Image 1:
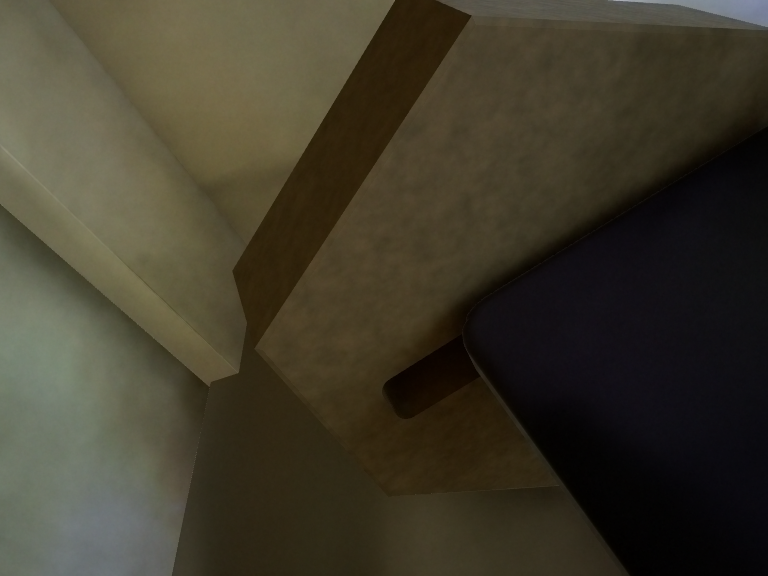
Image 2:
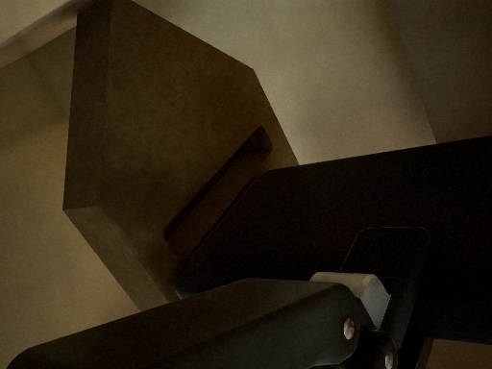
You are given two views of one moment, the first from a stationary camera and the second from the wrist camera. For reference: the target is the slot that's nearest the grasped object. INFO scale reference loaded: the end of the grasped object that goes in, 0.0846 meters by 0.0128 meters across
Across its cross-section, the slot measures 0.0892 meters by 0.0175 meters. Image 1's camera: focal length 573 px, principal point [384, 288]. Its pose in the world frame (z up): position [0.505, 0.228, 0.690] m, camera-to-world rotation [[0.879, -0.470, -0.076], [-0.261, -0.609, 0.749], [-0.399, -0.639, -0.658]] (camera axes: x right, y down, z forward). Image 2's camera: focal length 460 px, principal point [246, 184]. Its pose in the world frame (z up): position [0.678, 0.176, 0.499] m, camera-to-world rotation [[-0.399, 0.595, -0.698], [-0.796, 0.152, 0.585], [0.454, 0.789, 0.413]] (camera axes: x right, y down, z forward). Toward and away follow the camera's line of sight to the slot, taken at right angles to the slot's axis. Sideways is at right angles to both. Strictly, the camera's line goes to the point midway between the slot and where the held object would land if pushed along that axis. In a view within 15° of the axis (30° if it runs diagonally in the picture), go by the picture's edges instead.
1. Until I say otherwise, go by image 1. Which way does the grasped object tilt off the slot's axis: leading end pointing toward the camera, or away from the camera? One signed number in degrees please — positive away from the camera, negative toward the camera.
-1
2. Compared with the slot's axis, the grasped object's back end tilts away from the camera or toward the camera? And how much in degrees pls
1 degree away
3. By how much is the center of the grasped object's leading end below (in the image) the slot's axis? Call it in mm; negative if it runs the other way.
-21
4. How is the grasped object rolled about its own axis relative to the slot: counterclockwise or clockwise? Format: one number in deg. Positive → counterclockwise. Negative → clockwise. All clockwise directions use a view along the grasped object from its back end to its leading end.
0
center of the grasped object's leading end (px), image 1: [621, 228]
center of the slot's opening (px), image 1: [555, 303]
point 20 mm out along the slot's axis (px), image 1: [612, 360]
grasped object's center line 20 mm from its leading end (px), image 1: [694, 281]
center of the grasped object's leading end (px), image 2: [224, 230]
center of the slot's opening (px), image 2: [226, 185]
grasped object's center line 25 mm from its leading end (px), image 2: [266, 228]
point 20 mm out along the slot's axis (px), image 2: [258, 181]
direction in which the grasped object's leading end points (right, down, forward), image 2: [-0.74, 0.10, 0.66]
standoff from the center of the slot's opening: 3 mm
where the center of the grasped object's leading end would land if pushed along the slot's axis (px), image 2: [220, 230]
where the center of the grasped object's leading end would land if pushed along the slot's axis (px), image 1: [612, 221]
